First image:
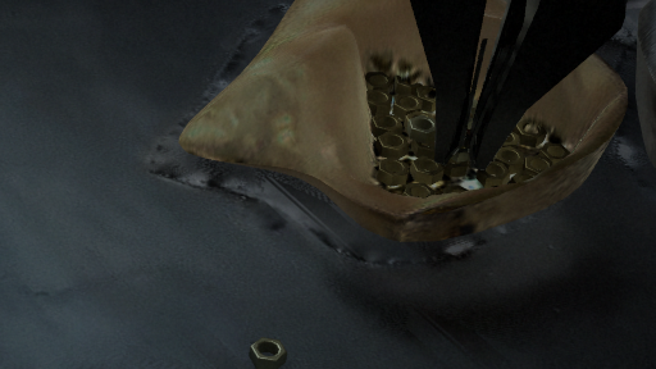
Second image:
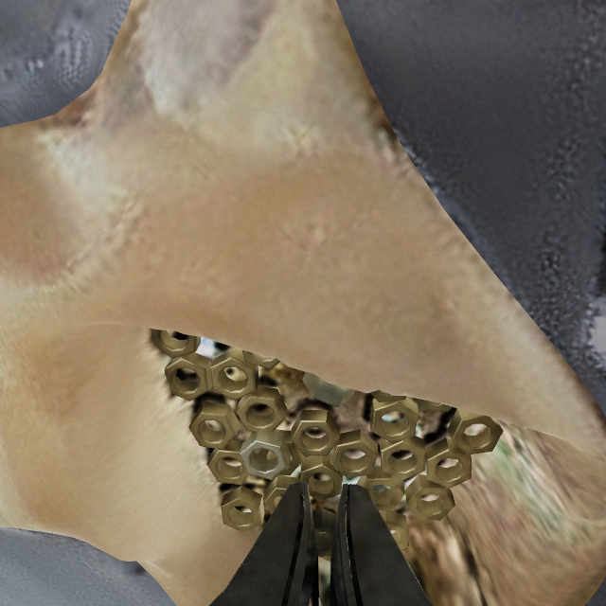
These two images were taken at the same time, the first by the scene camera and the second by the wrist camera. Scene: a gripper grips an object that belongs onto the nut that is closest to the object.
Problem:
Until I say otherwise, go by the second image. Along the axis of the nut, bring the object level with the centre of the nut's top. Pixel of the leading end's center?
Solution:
(323, 501)

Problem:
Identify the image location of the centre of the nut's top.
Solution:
(321, 483)

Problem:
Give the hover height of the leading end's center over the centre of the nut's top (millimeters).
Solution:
5.5

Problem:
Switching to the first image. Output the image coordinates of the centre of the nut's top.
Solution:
(454, 157)

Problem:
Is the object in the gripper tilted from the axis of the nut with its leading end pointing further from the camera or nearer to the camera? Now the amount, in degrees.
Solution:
7° further

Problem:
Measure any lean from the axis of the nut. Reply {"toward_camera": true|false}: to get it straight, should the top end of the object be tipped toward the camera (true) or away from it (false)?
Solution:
{"toward_camera": false}

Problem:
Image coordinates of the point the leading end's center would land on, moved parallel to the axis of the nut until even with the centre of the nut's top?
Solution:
(455, 167)

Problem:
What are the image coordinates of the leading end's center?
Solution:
(458, 151)

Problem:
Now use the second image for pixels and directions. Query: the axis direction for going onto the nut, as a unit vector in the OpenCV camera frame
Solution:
[0.09, -0.39, 0.92]

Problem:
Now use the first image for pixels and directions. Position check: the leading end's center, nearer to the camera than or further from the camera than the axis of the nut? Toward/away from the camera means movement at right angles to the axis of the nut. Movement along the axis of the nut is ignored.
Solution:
nearer

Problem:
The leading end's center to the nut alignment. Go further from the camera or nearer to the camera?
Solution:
further

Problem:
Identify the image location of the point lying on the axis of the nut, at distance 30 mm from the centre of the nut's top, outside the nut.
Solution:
(473, 68)

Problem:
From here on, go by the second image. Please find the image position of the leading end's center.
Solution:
(322, 523)

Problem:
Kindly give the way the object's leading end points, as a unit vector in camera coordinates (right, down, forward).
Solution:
[0.04, -0.50, 0.86]
